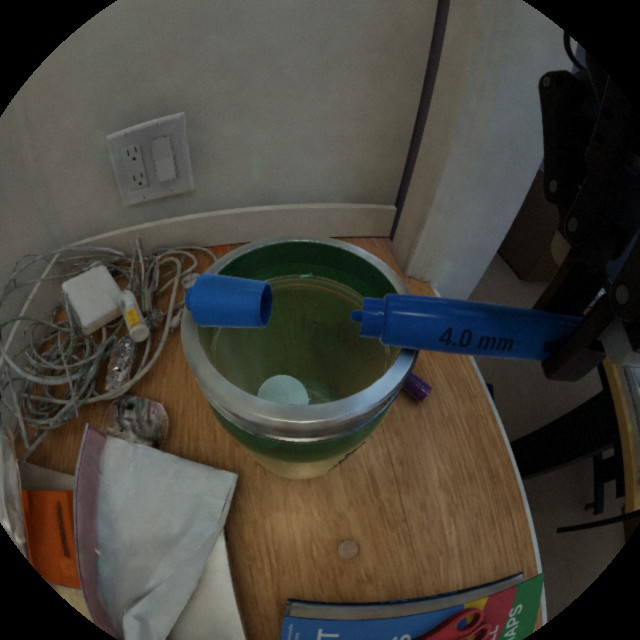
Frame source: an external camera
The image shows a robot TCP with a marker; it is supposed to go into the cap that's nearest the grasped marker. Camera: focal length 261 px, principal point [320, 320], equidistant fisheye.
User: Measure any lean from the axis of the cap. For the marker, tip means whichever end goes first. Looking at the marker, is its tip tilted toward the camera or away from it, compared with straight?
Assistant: away
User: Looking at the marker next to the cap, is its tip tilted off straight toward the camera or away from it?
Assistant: Its tip is tilted off away from the camera.
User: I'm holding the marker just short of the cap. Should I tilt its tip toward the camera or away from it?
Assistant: Toward the camera.
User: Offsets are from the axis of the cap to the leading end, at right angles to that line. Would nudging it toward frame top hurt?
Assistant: No
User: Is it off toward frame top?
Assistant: No
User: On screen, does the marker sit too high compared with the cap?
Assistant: No
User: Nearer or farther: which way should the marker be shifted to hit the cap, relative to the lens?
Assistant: Nearer
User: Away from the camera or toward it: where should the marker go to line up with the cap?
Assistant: Toward it
